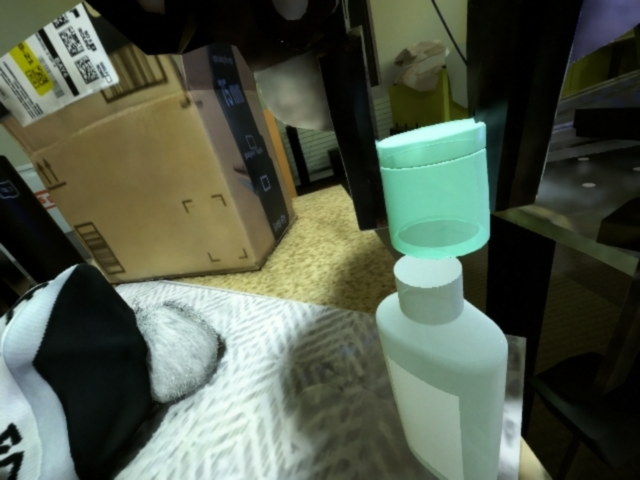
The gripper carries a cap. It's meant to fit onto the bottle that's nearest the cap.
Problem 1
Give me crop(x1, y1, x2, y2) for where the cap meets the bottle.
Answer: crop(330, 80, 590, 340)
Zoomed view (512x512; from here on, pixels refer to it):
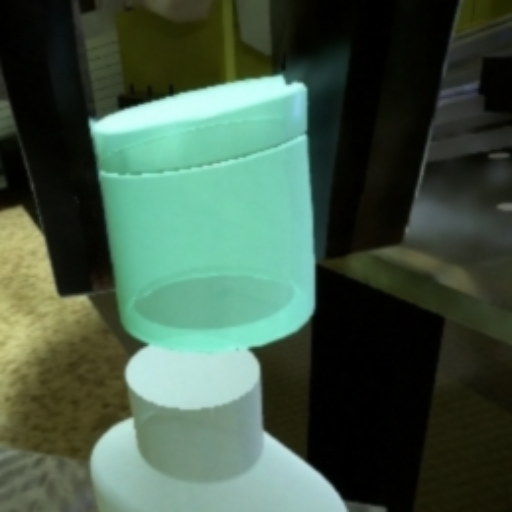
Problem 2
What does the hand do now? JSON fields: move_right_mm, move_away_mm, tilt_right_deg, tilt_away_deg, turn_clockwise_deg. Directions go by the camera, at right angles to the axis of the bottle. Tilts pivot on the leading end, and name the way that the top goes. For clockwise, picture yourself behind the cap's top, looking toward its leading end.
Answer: {"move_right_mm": -3.3, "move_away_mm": 0.9, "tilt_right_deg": 0, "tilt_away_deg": -3, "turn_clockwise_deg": 0}
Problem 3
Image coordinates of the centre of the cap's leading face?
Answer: (210, 308)
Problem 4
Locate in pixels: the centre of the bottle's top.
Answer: (189, 368)
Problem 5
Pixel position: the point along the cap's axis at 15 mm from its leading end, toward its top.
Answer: (200, 195)
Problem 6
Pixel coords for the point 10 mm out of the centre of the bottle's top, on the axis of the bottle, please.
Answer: (182, 306)
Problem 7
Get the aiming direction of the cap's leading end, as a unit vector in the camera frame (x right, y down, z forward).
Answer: [0.25, 0.89, 0.39]
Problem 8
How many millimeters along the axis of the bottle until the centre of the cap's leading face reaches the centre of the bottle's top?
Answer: 9.9 mm
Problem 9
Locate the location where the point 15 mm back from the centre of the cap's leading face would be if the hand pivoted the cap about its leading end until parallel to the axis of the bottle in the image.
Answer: (201, 196)
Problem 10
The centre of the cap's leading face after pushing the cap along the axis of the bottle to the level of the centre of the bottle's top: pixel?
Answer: (215, 371)
